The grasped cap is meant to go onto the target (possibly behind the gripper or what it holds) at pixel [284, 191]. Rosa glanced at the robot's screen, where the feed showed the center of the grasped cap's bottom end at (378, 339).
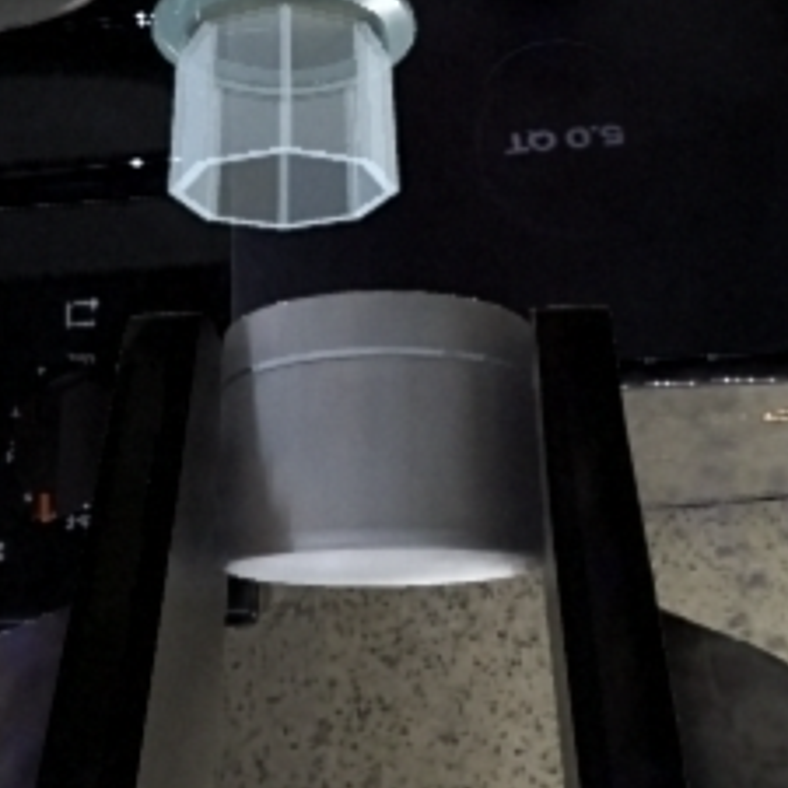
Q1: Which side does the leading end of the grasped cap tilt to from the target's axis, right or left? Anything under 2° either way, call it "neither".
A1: neither
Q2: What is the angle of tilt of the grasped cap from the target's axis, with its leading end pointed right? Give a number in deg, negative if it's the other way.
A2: 1
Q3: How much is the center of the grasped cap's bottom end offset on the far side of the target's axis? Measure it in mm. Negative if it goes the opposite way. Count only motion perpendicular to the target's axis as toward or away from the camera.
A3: -3.9
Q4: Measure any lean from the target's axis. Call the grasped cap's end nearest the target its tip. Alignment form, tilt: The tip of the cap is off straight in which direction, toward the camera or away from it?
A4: The tip is off straight by 4° away from the camera.
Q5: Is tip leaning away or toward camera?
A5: away
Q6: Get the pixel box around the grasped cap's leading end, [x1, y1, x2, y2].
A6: [223, 287, 533, 380]
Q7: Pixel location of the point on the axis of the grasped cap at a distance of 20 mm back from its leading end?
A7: (385, 567)
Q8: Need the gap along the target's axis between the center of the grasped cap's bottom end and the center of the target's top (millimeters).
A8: 17.3 mm
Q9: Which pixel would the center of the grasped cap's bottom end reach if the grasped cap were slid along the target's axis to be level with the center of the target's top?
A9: (370, 176)
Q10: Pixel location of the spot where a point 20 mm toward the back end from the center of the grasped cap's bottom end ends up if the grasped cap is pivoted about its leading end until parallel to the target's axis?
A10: (389, 568)
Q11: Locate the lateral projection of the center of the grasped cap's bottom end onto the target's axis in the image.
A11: (283, 350)
